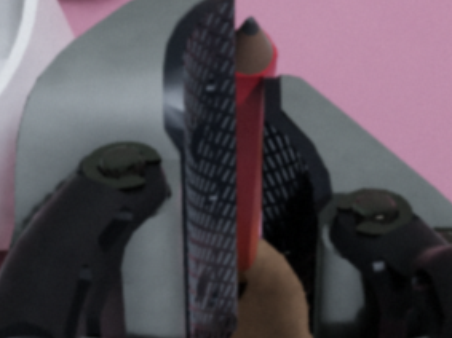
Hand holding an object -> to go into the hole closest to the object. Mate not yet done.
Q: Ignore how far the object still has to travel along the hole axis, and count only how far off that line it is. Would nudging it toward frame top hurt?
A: Yes

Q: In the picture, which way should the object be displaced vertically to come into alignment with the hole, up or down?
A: Down

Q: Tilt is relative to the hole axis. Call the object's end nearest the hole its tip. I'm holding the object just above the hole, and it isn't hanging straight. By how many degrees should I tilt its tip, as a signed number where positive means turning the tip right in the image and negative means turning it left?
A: 10°

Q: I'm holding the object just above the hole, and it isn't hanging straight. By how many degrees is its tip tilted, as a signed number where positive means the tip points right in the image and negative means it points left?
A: -10°

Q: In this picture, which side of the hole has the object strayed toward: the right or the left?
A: It has strayed toward the right.
